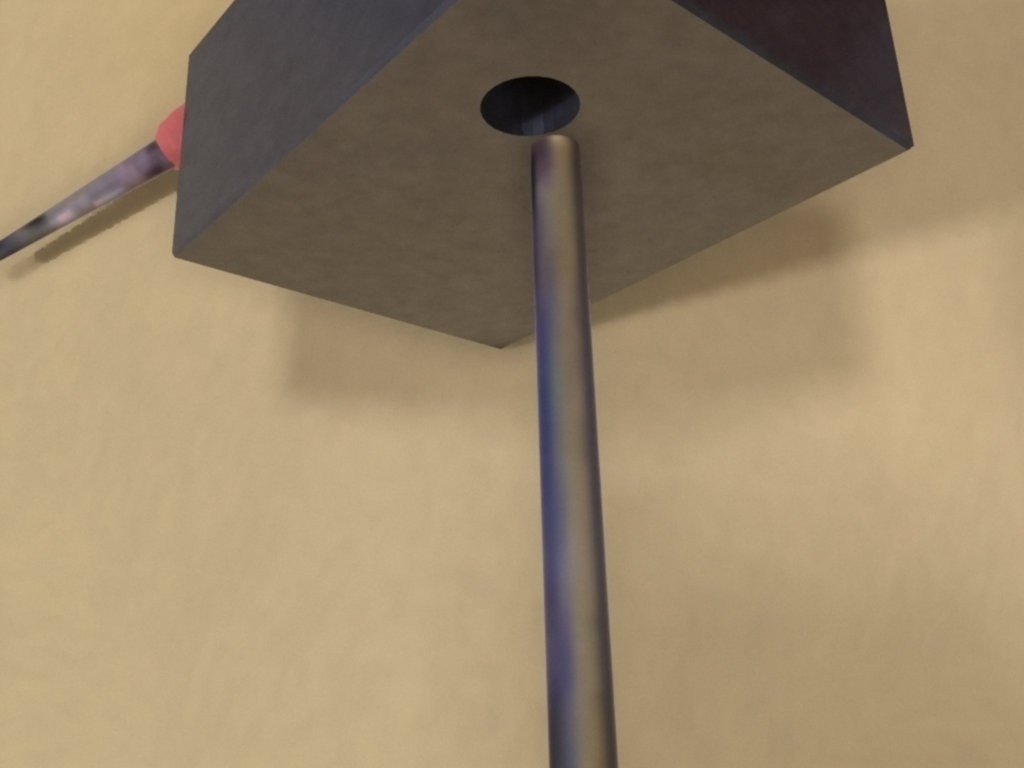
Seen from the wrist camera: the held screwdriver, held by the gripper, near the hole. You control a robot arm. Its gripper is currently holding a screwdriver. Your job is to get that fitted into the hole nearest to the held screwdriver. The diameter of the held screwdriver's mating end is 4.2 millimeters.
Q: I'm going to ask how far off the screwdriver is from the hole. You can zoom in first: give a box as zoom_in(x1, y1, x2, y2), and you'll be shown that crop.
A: zoom_in(250, 0, 780, 530)
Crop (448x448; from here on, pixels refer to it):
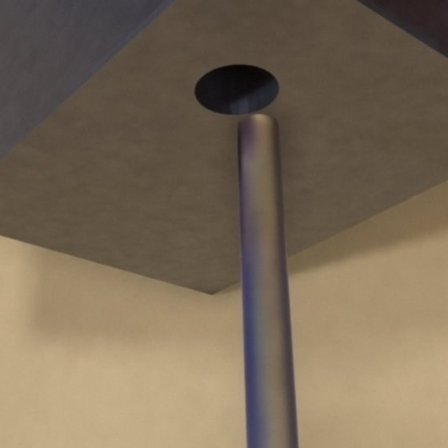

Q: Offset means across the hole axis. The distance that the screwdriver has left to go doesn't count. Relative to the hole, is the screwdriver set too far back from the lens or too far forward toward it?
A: Too far forward toward the lens, 4.4 mm.

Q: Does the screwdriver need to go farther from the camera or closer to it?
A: Farther from the camera, by 4.4 mm.

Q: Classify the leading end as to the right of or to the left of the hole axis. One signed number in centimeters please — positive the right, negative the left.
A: 0.18

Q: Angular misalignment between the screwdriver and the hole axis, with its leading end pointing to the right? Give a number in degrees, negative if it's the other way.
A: 1

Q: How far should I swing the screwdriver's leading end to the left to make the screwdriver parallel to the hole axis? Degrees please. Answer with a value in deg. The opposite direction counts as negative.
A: 1

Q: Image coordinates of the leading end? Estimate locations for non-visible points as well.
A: [257, 126]

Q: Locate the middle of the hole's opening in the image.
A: [236, 90]

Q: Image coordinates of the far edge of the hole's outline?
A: [238, 114]

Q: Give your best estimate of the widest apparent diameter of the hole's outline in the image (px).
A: 84

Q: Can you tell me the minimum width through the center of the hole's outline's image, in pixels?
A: 50

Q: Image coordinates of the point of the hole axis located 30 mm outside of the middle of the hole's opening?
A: [250, 373]

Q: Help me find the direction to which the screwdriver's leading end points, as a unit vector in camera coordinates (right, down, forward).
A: [-0.03, -0.94, 0.34]

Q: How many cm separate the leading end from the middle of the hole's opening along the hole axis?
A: 0.72 cm

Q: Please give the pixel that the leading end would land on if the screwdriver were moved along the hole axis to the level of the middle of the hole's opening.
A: [253, 62]

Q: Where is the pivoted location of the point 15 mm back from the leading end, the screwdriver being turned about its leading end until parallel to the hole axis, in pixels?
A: [266, 272]

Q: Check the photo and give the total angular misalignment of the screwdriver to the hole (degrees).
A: 1
